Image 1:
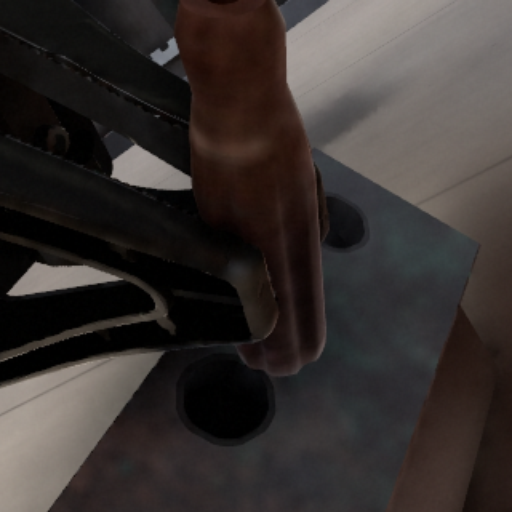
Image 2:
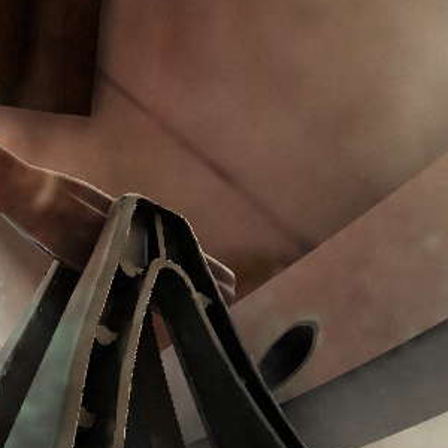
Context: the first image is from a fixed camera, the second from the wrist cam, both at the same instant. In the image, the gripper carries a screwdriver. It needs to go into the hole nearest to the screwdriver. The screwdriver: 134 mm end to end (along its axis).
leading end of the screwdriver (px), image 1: (282, 344)
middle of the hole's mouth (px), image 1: (226, 397)
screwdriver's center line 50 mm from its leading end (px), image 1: (233, 48)
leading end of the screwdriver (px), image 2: (217, 304)
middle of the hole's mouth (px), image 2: (285, 355)
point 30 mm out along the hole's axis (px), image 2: (170, 258)
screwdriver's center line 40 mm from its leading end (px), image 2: (45, 207)
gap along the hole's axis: 15.6 mm
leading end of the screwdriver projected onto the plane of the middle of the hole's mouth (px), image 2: (272, 350)
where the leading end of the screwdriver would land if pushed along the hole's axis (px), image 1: (258, 387)
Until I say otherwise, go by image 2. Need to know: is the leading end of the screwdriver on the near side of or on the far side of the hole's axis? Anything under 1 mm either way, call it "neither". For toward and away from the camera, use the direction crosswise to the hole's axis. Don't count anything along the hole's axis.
far side
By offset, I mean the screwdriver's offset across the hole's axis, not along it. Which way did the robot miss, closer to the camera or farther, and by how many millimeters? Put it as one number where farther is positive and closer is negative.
+6.1 mm
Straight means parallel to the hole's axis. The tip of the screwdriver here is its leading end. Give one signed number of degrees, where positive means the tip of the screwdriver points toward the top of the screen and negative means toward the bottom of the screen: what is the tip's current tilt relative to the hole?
9
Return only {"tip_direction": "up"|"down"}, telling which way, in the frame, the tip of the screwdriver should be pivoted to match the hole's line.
{"tip_direction": "down"}
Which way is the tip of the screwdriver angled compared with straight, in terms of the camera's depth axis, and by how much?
Away from the camera, 19°
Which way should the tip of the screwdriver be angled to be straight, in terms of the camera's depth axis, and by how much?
Toward the camera, 19°
